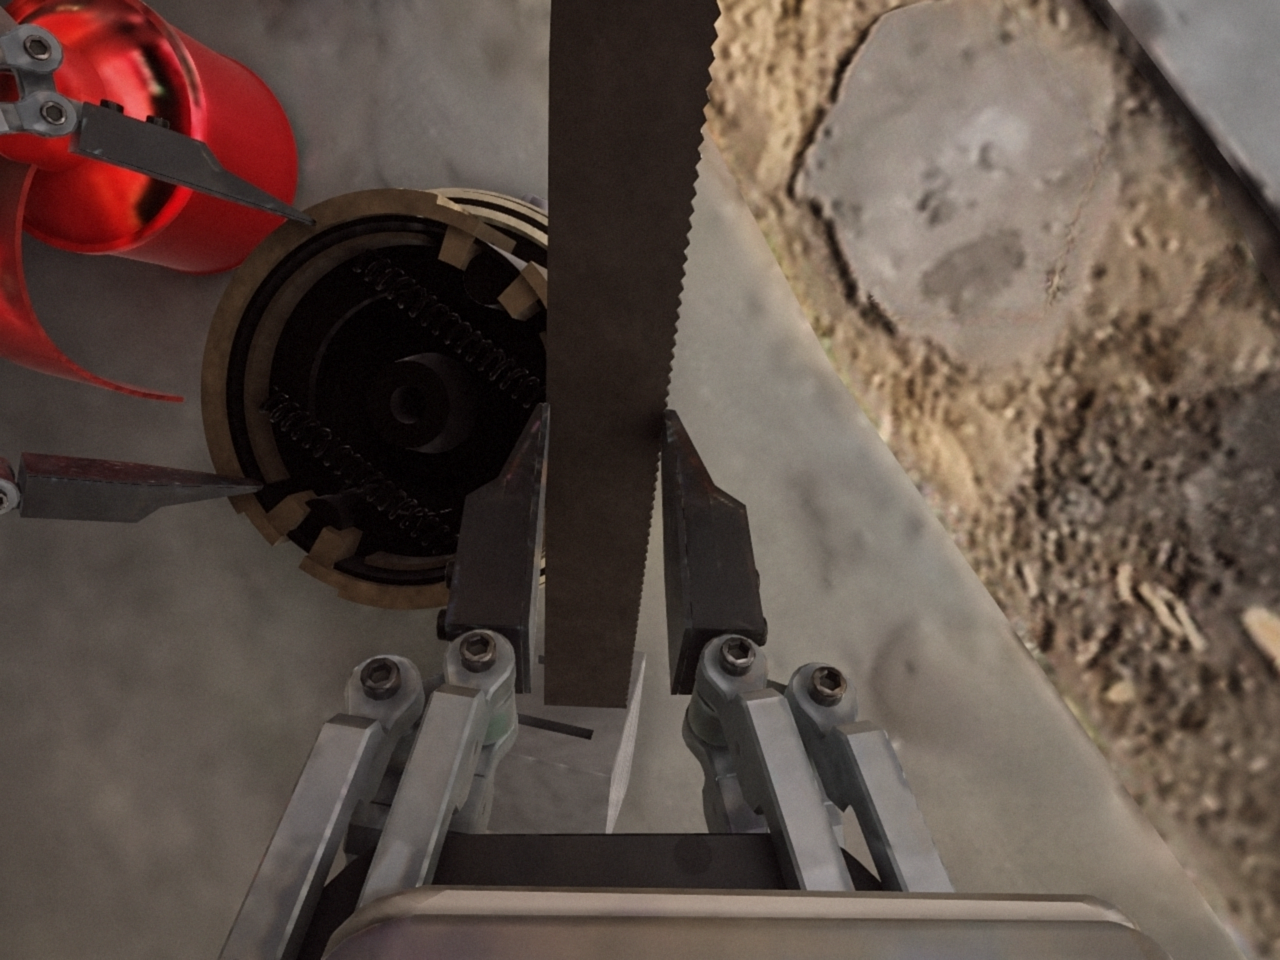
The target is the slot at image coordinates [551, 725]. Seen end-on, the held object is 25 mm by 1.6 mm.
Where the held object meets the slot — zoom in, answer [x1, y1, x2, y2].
[380, 390, 800, 810]
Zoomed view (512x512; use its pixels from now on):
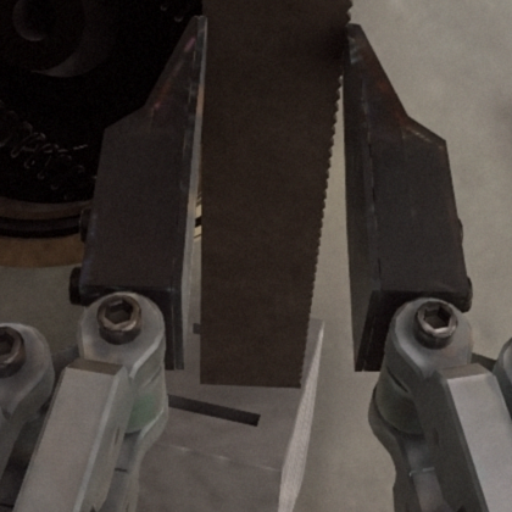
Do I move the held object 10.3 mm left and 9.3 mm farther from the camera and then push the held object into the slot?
Not yet. Tilt the held object's tail end 10 degrees farther from the camera, pivoting on its leading end. Turn it 13 degrees clockwise, as seen from its tail end. Then make that move, and slide it straight in.
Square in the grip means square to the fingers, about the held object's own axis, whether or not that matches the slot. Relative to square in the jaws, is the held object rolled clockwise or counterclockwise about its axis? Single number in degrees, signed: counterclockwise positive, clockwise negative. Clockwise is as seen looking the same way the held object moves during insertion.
-1
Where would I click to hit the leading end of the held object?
(250, 383)
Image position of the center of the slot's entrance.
(209, 409)
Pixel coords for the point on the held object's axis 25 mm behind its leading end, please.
(254, 325)
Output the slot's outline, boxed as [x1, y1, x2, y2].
[157, 392, 260, 426]
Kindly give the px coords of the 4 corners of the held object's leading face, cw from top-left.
(200, 378), (300, 382), (300, 388), (199, 384)
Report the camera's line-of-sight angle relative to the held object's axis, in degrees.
31
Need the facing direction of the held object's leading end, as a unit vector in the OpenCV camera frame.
[-0.09, 0.73, 0.68]
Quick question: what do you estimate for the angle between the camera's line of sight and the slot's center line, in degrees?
40
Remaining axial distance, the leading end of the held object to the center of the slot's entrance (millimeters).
20.9 mm
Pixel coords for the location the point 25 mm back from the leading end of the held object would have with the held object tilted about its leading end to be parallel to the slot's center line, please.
(255, 310)
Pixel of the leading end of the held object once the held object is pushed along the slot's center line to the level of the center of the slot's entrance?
(246, 439)
